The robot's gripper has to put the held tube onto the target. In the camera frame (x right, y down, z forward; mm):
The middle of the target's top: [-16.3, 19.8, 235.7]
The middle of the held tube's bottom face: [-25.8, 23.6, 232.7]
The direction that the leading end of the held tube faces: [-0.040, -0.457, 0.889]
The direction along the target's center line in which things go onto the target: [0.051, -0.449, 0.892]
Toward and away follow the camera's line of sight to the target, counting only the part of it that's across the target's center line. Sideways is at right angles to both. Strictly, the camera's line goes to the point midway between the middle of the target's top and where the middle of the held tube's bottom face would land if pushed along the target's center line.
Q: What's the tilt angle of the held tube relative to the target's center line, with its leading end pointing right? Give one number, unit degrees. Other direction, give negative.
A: -5
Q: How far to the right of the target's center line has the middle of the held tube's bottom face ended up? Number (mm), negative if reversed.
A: -8.4
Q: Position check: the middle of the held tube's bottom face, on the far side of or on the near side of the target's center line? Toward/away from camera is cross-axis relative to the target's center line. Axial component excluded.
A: Far side
